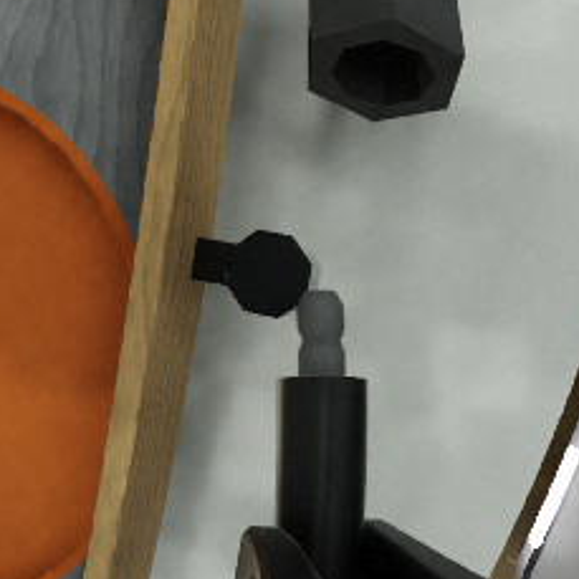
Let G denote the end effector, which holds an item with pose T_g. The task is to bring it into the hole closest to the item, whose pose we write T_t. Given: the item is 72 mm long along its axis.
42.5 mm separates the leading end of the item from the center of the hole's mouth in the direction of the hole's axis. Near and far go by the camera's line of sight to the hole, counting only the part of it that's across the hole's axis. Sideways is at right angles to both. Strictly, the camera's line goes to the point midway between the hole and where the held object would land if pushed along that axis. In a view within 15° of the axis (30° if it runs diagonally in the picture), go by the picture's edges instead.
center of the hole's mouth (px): (383, 74)
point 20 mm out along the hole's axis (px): (386, 166)
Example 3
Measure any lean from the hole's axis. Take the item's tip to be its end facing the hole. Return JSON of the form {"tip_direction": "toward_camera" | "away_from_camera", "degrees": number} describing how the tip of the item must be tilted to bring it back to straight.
{"tip_direction": "away_from_camera", "degrees": 13}
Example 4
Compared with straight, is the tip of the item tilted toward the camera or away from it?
The tip is tilted 13° toward the camera.
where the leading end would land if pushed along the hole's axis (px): (328, 83)
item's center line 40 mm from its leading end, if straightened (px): (290, 538)
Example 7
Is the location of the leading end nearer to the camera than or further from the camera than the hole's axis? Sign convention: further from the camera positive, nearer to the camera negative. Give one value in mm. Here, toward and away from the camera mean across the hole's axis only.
3.7
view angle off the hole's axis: 51°
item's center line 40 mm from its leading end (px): (318, 537)
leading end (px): (319, 291)
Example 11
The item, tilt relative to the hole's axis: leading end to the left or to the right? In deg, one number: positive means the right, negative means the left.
-6
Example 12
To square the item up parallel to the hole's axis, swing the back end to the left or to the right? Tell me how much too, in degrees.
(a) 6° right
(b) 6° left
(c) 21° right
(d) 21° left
b
